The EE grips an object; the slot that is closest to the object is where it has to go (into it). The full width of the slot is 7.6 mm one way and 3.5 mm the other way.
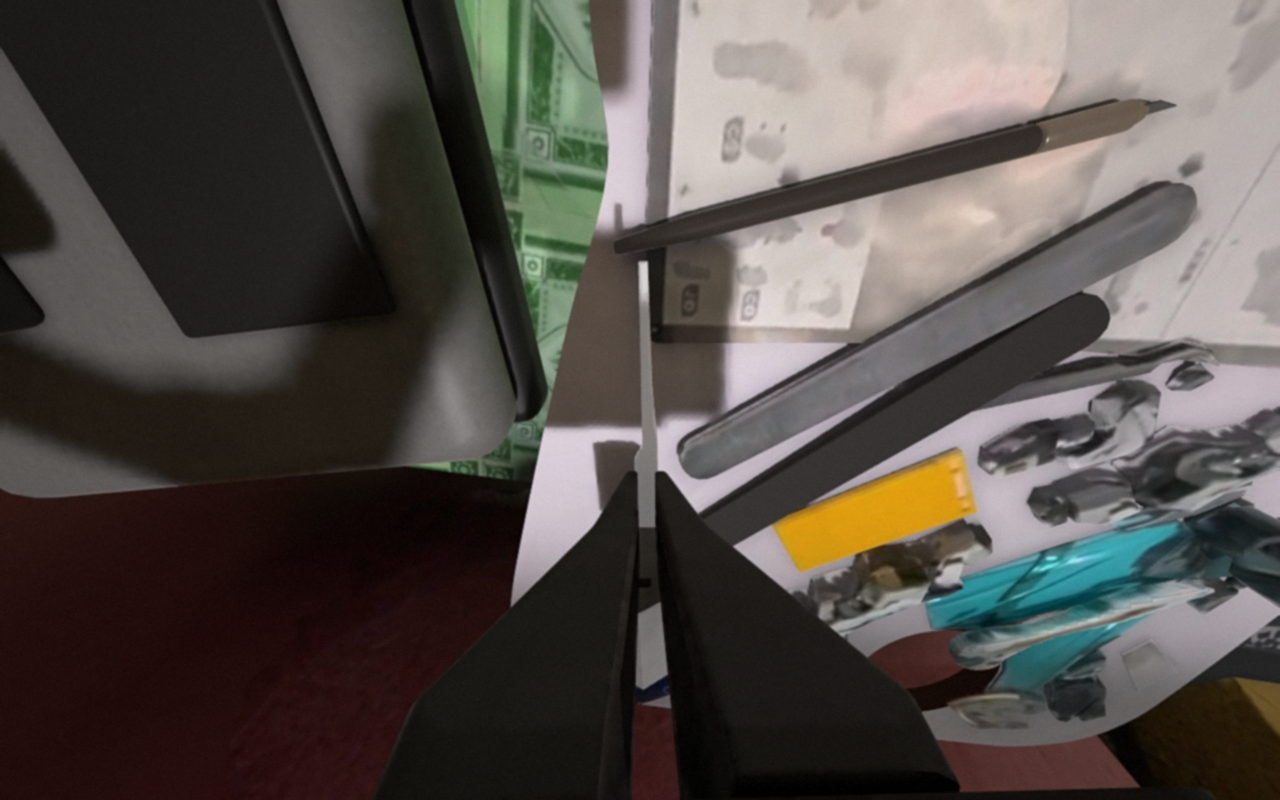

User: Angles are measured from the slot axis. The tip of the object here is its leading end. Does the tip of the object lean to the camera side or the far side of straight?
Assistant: It leans to the camera side, by 8°.

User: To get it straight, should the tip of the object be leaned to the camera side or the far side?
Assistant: Lean it 8° to the far side.

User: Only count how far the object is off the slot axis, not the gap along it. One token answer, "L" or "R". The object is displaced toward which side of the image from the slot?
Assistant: R

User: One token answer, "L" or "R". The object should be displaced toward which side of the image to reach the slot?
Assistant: L
